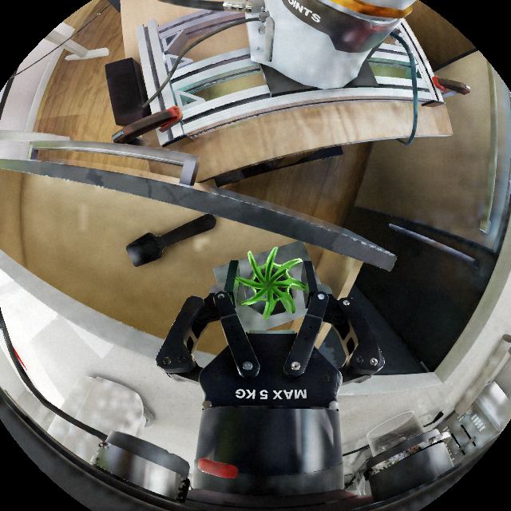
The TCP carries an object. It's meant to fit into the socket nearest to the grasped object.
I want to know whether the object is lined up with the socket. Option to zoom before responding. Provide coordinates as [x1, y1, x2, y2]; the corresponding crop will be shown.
[200, 220, 320, 340]
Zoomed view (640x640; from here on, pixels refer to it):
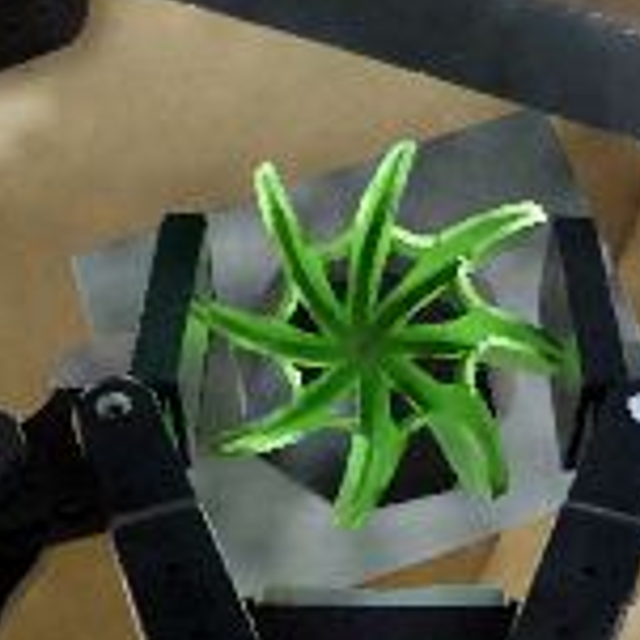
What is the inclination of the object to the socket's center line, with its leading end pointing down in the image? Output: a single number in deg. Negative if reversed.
-9
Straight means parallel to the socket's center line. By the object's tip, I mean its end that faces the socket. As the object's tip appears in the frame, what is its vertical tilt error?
Tip tilted up
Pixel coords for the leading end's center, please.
(364, 350)
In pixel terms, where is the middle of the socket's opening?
(374, 367)
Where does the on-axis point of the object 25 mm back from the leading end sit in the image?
(372, 341)
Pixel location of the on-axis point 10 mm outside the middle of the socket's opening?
(377, 357)
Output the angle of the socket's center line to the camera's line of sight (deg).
12
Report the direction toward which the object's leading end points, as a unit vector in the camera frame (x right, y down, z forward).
[0.01, 0.20, 0.98]
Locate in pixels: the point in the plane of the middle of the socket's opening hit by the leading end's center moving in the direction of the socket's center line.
(361, 364)
